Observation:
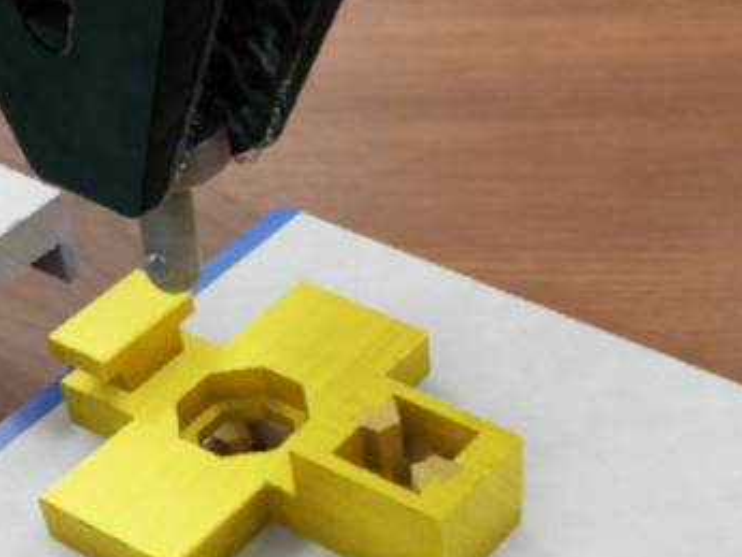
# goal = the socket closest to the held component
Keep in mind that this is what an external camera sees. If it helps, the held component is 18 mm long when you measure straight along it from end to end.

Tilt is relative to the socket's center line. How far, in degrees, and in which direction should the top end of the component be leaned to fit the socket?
3° to the left

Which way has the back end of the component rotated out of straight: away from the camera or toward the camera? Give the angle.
Away from the camera, 4°

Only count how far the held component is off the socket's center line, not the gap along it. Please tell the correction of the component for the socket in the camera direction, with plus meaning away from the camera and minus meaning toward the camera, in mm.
-3.3 mm

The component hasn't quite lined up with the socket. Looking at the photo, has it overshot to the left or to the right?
It has overshot to the left.
